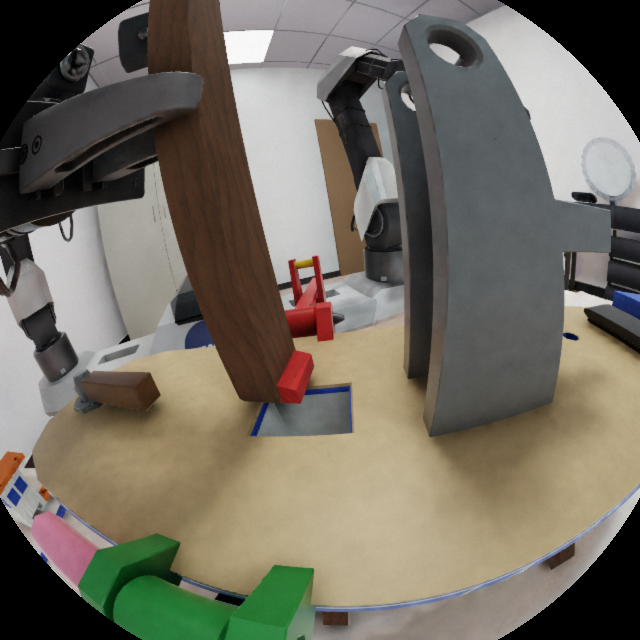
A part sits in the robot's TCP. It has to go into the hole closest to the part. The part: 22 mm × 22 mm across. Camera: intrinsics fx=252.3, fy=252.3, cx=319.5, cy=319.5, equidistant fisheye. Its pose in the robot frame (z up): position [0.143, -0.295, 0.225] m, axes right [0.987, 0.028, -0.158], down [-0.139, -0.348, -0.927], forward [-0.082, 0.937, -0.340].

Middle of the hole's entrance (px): (303, 408)
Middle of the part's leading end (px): (279, 383)
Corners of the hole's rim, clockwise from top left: (266, 389), (351, 383), (353, 432), (247, 435)
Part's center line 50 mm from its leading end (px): (235, 245)
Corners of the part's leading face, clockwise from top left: (264, 366), (315, 365), (300, 406), (242, 402)
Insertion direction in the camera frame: [0.16, 0.93, 0.34]
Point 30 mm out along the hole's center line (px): (282, 322)
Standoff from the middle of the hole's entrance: 3 mm
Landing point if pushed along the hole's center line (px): (281, 390)
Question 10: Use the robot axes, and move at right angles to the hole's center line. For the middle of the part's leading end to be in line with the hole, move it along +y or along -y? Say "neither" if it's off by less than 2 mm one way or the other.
-y
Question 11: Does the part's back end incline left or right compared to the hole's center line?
Left
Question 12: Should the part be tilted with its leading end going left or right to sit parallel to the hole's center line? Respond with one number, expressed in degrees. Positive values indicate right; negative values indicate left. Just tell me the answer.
-3
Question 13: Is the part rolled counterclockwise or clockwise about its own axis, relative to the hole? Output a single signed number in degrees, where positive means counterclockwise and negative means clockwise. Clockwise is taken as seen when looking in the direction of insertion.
-8
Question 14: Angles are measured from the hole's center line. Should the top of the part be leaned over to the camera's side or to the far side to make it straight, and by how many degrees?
To the far side, 5 degrees.
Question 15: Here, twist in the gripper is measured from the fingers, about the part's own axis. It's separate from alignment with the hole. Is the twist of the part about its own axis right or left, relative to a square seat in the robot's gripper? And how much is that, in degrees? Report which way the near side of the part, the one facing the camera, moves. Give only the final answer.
Left, 8°
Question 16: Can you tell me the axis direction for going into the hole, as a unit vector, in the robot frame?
[0.00, 0.00, -1.00]
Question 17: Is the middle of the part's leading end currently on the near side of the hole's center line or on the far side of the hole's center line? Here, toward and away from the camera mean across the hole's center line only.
Far side
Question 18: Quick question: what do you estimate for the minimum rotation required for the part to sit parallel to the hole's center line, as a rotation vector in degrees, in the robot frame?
[-6, 2, 0]
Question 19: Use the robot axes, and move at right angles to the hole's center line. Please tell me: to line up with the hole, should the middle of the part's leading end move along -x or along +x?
+x
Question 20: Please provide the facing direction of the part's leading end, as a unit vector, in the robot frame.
[0.03, 0.10, -0.99]
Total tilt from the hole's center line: 6°
